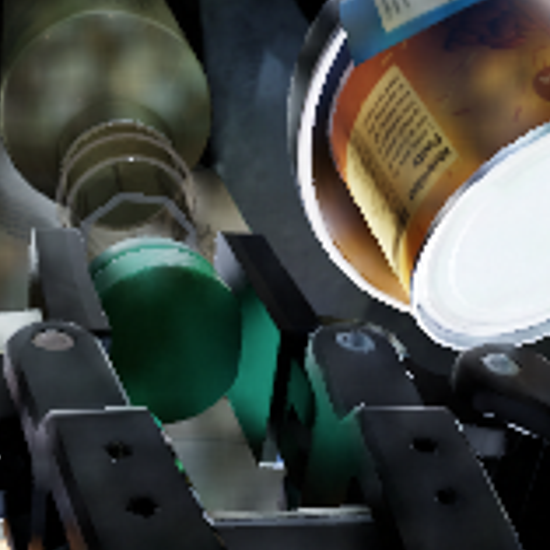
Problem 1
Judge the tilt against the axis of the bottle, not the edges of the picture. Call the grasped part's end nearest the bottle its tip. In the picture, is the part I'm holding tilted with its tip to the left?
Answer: Yes
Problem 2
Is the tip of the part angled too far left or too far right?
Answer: Too far left
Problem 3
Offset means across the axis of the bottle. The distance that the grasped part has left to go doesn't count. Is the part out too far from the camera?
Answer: Yes
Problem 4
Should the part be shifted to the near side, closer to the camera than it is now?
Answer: Yes
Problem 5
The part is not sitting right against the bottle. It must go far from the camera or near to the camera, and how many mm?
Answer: Near to the camera, by 5.7 mm.
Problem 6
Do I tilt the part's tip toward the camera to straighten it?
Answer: Yes.
